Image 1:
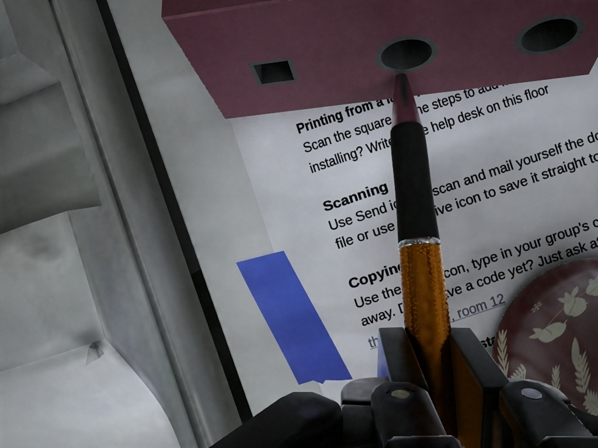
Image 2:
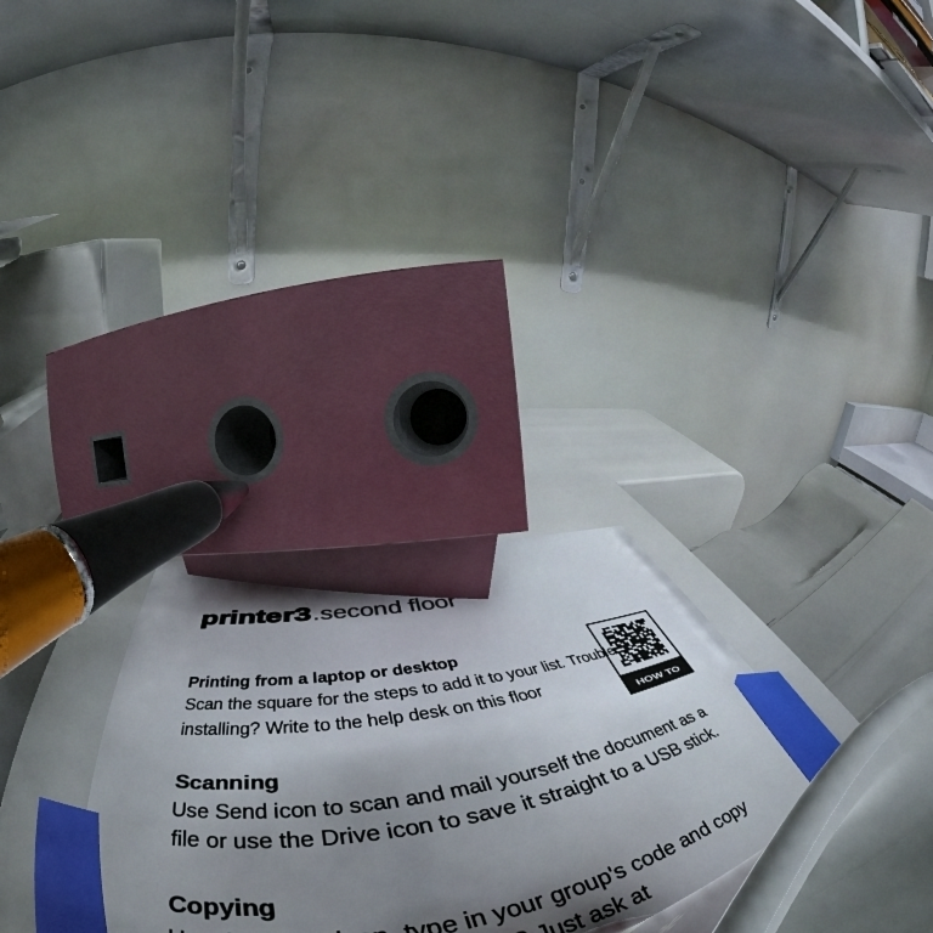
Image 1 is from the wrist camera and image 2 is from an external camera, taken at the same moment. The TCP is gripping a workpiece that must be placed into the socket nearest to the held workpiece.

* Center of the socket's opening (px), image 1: (406,55)
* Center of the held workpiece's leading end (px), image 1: (401,76)
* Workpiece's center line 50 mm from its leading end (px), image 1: (417,228)
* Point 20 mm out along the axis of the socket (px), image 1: (412,114)
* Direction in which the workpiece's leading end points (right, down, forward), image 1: [-0.04, -0.95, 0.30]
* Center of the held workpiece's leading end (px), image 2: (242,489)
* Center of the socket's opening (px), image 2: (244,440)
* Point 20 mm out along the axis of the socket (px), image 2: (196,448)
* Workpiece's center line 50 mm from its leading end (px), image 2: (82,562)
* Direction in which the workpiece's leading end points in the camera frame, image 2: [-0.02, -0.14, 0.99]
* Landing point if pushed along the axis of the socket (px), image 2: (243,488)
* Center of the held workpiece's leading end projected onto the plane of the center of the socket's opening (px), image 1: (400,74)
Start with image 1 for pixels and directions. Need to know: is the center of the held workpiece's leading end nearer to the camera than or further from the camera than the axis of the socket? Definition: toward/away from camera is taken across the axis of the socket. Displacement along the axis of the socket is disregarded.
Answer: Further
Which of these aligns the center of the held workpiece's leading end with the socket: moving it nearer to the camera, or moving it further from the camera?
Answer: Nearer
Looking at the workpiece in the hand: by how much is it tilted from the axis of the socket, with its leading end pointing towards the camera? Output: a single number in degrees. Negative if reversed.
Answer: 1
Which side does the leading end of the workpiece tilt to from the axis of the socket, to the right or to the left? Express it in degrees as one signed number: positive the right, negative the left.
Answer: 0
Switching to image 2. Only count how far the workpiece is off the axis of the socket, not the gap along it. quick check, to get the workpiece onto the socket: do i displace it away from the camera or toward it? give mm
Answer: toward the camera, 3.1 mm
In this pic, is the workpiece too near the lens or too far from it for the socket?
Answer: Too far
